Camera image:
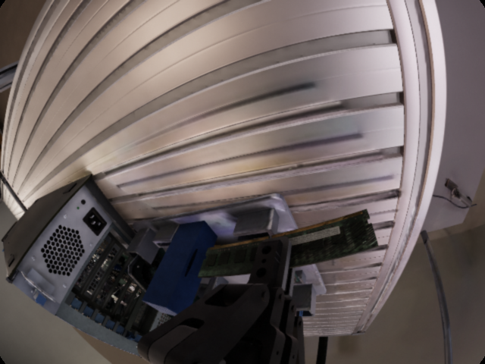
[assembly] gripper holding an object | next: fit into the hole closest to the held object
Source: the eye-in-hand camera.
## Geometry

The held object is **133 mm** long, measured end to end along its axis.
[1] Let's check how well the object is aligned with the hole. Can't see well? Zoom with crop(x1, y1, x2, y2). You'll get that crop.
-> crop(140, 180, 310, 350)
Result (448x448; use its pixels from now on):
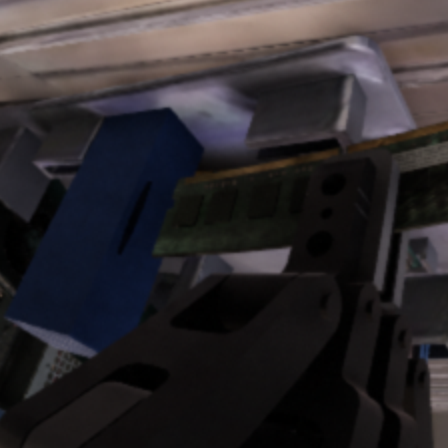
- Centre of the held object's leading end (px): (166, 216)
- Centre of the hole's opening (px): (135, 215)
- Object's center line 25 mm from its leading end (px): (229, 209)
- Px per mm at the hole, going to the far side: 2.0
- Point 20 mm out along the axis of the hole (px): (181, 215)
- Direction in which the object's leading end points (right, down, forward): [-0.85, 0.31, 0.43]
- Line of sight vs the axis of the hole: 46.7°
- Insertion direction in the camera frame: [-0.87, 0.23, 0.44]
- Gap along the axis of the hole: 14.1 mm
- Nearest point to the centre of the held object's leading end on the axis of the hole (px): (166, 215)
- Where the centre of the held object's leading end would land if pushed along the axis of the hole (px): (135, 216)
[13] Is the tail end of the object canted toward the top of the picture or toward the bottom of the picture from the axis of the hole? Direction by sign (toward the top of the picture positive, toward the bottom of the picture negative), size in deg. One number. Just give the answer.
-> 4.6
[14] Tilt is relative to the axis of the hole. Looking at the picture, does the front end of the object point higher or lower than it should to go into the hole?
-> lower
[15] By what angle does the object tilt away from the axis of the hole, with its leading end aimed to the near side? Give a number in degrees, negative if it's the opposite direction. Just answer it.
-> -1.7
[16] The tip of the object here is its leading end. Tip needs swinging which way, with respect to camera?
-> Toward the camera.
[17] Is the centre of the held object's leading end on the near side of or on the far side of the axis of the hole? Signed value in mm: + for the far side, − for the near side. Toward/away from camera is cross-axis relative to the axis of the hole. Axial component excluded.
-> -0.1
